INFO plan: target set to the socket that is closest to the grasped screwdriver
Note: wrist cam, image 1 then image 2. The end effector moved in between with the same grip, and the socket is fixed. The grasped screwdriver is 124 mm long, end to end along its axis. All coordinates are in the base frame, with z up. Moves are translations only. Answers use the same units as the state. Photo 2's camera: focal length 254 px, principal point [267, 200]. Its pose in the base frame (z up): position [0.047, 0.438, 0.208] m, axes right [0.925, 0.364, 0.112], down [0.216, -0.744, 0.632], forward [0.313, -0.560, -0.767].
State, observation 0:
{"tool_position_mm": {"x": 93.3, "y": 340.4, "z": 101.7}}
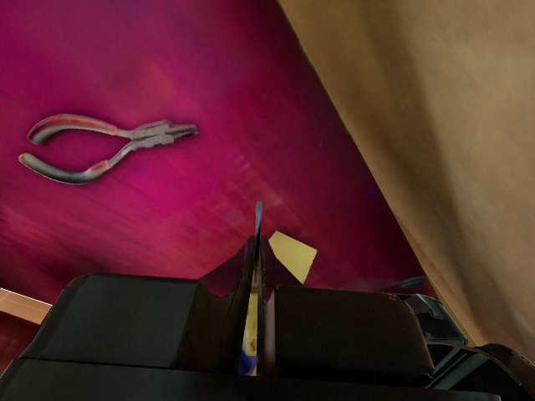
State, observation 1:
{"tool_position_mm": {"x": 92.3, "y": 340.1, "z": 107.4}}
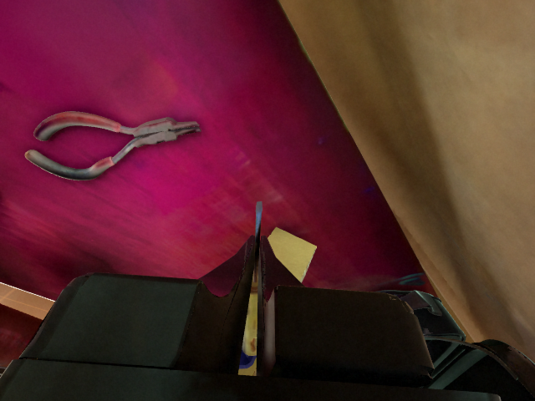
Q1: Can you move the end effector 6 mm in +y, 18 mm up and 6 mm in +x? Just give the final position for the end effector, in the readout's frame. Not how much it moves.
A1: {"x": 98.3, "y": 346.1, "z": 125.4}
